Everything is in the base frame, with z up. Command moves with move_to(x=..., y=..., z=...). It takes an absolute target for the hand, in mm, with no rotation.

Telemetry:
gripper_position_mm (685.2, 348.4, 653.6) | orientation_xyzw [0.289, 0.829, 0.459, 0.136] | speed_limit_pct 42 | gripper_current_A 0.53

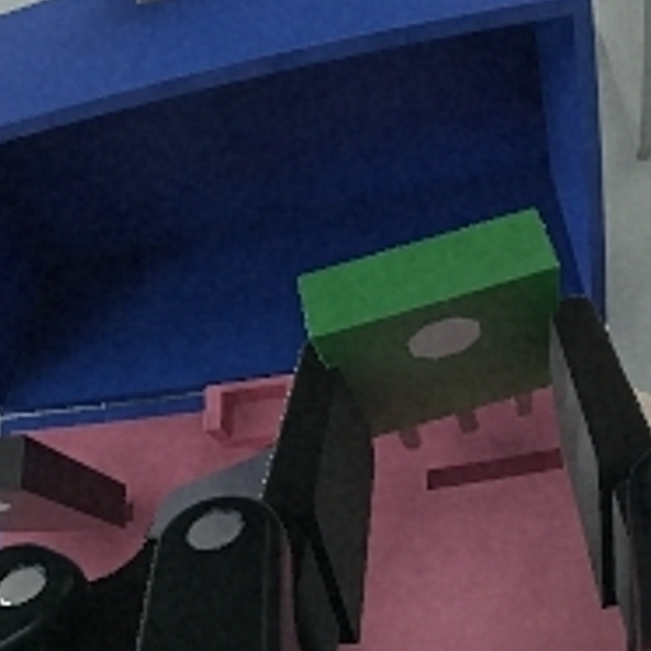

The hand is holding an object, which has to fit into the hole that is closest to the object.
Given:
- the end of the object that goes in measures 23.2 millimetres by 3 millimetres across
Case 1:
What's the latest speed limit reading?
42%
